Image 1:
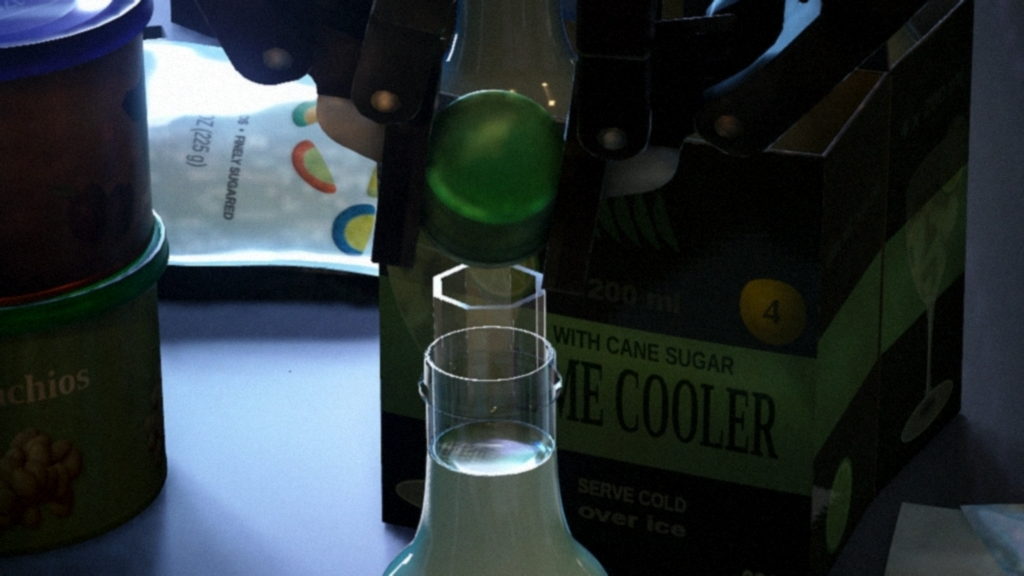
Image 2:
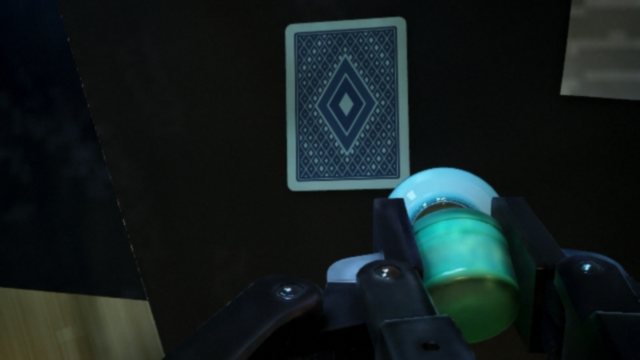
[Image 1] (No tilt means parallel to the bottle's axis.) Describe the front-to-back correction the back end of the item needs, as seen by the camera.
Leaning away from the camera

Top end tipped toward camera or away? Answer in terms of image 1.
toward

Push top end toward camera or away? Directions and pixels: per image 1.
away

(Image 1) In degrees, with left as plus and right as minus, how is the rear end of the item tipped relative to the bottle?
-4°

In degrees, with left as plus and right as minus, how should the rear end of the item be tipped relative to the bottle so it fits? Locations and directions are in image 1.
+4°

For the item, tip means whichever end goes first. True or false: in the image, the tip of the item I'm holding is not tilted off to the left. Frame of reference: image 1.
False
